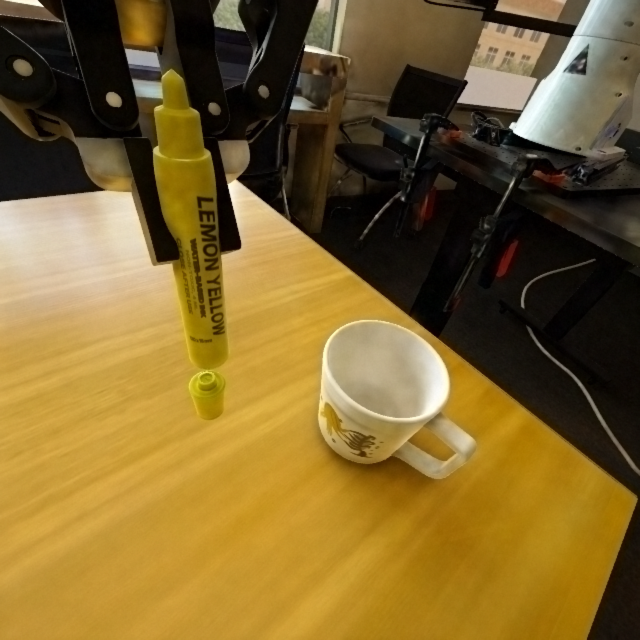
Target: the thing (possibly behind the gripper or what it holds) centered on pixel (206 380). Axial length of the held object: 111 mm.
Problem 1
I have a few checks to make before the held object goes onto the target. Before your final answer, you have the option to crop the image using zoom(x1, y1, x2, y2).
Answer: zoom(160, 310, 260, 410)
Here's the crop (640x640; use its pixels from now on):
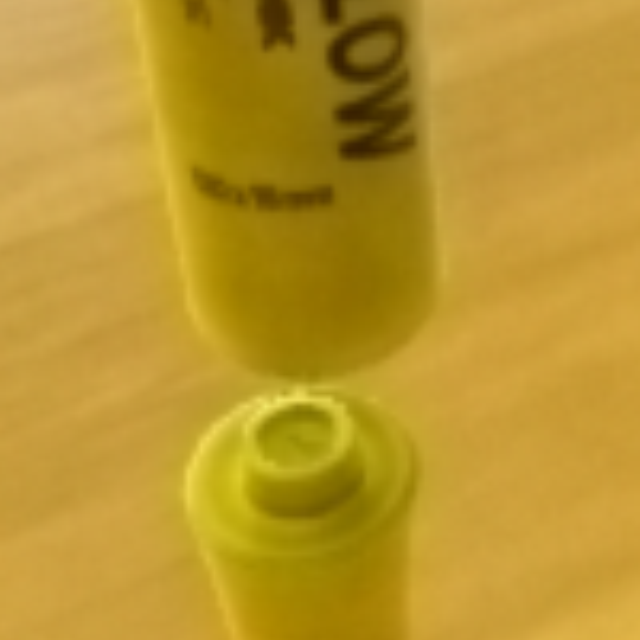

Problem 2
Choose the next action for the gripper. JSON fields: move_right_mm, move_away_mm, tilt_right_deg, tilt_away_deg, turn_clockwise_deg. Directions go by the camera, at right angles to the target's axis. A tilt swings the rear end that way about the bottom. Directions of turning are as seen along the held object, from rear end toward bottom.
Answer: {"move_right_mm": -2.9, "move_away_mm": 1.6, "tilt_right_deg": 1, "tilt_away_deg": 0, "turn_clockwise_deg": 0}

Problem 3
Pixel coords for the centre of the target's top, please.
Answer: (299, 448)

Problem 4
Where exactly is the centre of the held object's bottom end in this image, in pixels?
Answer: (319, 292)

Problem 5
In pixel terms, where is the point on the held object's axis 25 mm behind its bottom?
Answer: (288, 52)

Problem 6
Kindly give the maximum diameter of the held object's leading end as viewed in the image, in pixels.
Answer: 256 px

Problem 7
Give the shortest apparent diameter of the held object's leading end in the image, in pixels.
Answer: 184 px

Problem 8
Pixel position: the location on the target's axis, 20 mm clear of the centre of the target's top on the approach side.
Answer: (278, 291)

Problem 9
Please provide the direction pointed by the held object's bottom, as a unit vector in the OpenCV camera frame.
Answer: [-0.15, 0.72, 0.68]

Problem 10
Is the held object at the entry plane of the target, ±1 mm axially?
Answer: No

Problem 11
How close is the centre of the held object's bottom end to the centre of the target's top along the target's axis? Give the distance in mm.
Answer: 21.1 mm

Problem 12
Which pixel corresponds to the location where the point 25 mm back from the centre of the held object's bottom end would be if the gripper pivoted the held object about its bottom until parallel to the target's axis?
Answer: (292, 51)
